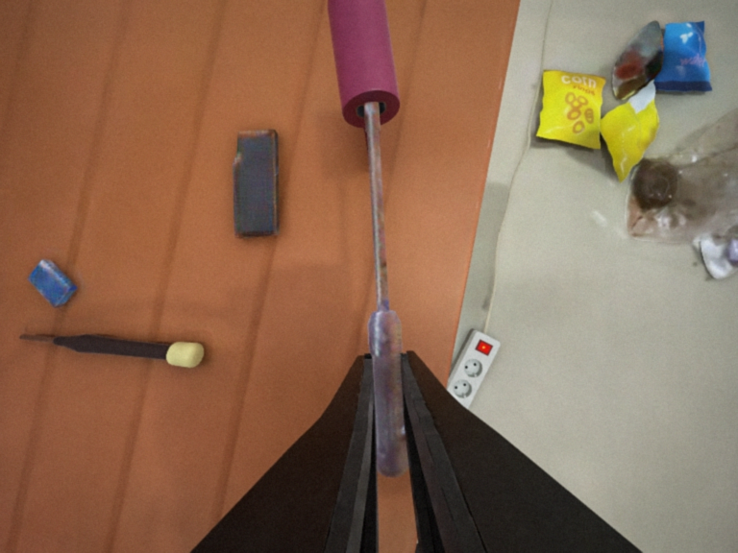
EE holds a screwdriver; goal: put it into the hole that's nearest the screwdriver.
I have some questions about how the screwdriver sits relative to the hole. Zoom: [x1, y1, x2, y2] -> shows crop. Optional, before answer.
[330, 60, 450, 180]
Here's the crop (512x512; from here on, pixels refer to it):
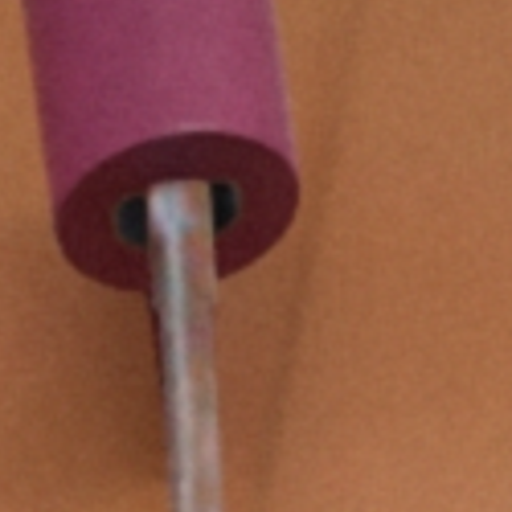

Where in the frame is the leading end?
[177, 187]

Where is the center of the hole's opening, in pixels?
[177, 220]

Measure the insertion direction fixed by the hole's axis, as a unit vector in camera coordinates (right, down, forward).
[-0.14, -0.99, 0.03]

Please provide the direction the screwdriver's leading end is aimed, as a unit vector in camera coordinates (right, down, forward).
[-0.06, -1.00, 0.02]

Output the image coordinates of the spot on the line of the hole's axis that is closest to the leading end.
[178, 228]

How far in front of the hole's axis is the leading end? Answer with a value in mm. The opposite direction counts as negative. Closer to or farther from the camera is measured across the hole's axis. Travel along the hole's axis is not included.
5

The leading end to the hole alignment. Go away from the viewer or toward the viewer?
away

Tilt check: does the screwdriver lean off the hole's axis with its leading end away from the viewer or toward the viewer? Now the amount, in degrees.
0 degrees

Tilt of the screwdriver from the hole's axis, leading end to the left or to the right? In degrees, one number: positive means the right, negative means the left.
5
